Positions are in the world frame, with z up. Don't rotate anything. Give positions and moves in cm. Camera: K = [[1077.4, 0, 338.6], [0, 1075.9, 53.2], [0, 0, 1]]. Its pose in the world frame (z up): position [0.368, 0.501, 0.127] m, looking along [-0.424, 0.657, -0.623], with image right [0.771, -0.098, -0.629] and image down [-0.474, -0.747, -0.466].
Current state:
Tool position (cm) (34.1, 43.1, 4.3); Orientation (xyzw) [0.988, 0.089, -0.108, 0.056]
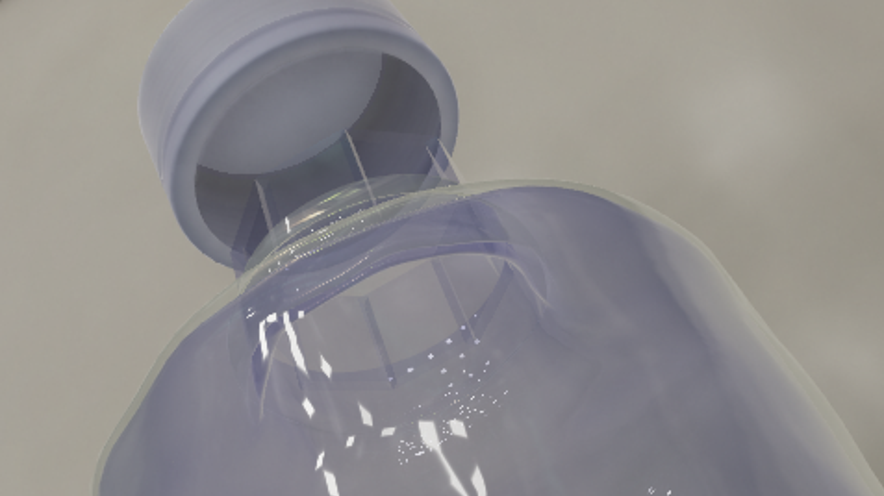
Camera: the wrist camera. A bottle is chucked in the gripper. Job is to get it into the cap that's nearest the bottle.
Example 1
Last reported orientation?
[0.988, 0.089, -0.108, 0.056]

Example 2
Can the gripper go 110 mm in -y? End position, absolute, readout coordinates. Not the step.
(34.1, 32.1, 4.3)
